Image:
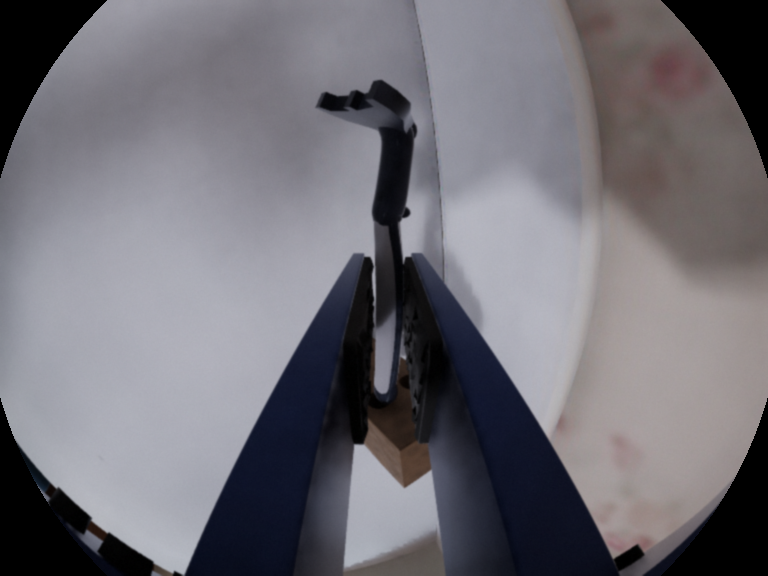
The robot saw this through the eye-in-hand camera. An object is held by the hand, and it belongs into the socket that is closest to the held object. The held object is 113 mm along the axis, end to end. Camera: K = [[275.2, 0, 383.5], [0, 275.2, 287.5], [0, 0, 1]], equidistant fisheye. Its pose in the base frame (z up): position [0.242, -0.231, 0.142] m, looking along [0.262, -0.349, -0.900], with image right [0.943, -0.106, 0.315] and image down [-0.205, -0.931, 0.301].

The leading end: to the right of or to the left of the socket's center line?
Right
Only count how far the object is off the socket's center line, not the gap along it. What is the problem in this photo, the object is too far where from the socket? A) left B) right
B
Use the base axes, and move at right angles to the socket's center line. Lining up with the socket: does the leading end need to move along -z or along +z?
-z
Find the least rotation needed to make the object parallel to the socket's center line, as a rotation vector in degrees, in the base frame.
[-16, 0, 1]
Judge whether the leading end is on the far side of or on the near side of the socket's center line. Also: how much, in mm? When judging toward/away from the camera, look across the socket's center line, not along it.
Near side, 0.8 mm
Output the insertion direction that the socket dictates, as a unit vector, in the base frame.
[0.00, -1.00, 0.00]
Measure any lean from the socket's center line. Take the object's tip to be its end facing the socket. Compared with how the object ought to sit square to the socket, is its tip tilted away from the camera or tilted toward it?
Away from the camera
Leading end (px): (385, 397)
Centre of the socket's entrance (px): (378, 399)
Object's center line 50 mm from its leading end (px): (387, 310)
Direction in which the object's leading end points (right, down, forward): [-0.01, 0.82, 0.57]
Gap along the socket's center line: 1.8 mm
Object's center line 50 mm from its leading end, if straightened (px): (371, 292)
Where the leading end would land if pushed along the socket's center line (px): (386, 400)
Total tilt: 16°
